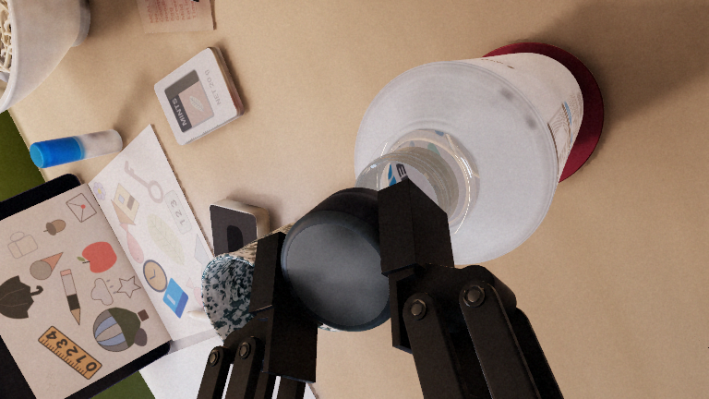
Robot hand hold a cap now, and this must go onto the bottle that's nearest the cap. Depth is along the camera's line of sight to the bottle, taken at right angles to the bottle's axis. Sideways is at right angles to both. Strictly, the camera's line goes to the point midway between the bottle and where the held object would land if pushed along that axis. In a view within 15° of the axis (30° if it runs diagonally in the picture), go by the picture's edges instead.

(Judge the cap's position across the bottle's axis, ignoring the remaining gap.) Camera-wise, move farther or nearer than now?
Nearer
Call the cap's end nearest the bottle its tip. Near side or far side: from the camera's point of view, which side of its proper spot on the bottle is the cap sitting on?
Far side
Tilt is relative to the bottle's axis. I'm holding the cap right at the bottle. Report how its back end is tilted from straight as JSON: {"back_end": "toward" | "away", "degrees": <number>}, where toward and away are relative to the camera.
{"back_end": "toward", "degrees": 3}
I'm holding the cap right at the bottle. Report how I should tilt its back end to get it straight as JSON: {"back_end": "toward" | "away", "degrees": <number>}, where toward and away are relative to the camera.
{"back_end": "away", "degrees": 3}
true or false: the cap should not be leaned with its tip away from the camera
true
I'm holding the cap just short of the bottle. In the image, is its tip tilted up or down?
Up
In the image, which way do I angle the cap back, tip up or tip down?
Tip down
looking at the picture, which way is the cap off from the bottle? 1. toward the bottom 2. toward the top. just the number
1
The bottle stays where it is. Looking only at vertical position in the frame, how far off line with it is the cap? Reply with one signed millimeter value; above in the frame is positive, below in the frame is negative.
-3.1 mm
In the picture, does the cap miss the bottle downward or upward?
It misses downward in the picture.
